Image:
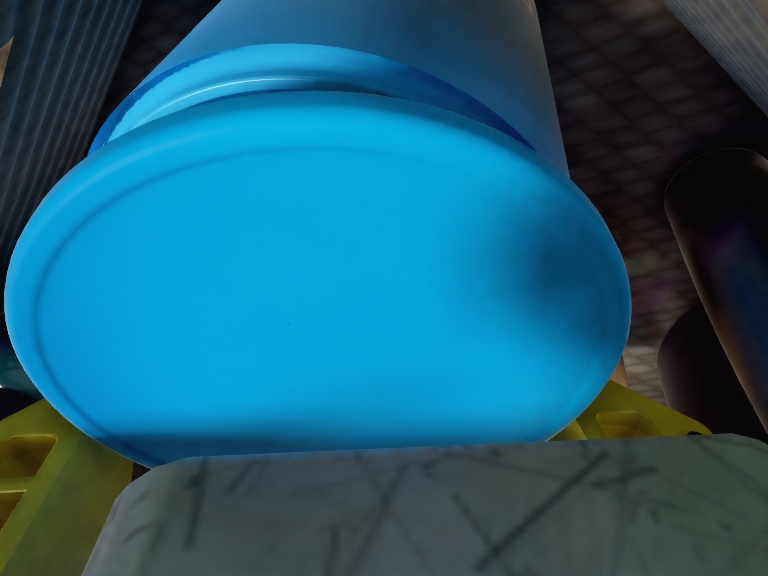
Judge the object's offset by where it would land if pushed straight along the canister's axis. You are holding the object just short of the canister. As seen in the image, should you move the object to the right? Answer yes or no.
No

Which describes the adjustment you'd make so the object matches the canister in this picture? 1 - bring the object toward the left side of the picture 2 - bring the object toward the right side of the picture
1

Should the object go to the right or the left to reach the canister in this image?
The left

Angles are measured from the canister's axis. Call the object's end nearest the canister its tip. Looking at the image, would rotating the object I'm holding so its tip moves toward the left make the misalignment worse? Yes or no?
Yes

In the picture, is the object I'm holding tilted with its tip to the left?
Yes

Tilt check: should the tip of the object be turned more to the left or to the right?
right
